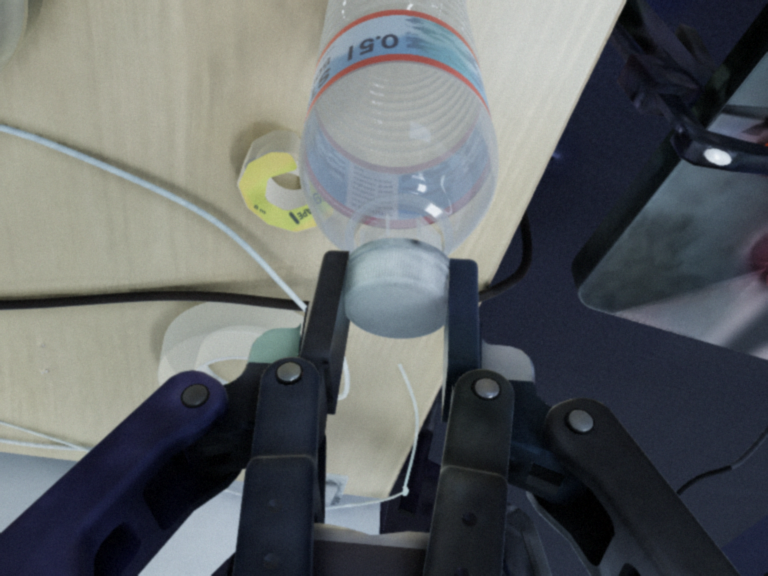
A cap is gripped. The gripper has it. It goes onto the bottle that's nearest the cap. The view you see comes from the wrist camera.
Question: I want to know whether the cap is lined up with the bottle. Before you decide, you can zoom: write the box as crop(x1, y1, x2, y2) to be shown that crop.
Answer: crop(320, 190, 480, 350)
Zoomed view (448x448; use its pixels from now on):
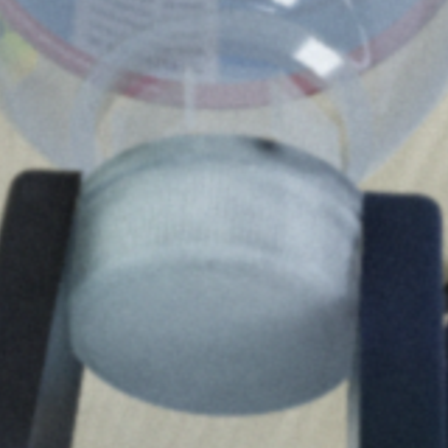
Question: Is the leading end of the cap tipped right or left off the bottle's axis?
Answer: Right
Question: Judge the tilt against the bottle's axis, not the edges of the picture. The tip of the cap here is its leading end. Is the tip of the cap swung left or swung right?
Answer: It's swung right.
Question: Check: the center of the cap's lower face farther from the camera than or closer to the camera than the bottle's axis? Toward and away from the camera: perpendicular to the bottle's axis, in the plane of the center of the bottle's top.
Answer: Closer
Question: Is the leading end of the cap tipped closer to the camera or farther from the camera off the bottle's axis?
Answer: Closer
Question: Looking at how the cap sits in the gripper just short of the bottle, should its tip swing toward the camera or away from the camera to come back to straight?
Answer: Its tip should swing 10° away from the camera.
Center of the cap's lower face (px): (223, 231)
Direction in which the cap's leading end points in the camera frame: [0.08, -0.81, 0.58]
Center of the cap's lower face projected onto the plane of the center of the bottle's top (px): (222, 198)
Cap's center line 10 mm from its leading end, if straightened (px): (223, 307)
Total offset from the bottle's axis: 2 mm
